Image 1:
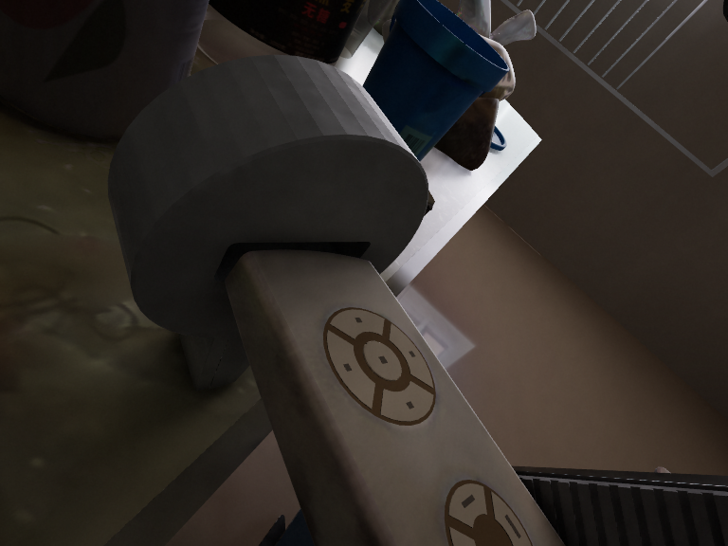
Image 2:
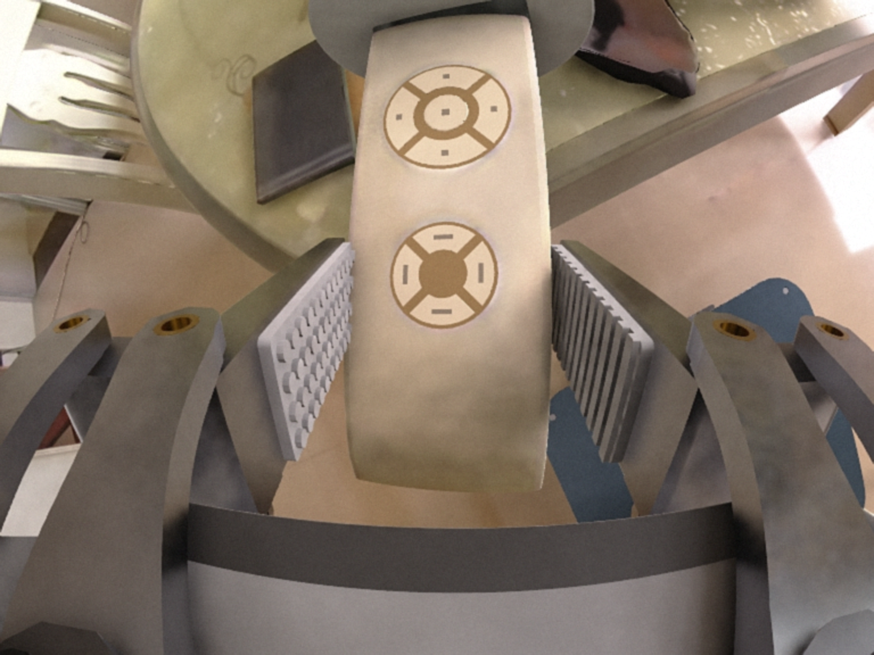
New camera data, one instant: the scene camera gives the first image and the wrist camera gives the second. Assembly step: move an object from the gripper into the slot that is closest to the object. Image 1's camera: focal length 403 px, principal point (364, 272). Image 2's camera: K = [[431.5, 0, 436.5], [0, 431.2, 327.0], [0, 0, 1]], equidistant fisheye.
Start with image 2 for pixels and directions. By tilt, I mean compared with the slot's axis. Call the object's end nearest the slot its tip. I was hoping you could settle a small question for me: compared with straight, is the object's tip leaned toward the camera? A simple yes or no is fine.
No
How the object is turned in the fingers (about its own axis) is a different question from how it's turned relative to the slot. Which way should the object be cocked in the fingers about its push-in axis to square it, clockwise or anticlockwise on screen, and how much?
clockwise, 10°
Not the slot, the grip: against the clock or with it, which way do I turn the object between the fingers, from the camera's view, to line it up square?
with
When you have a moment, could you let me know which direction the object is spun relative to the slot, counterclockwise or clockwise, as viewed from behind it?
Clockwise
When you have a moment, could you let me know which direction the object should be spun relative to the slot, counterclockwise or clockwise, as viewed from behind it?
Counterclockwise
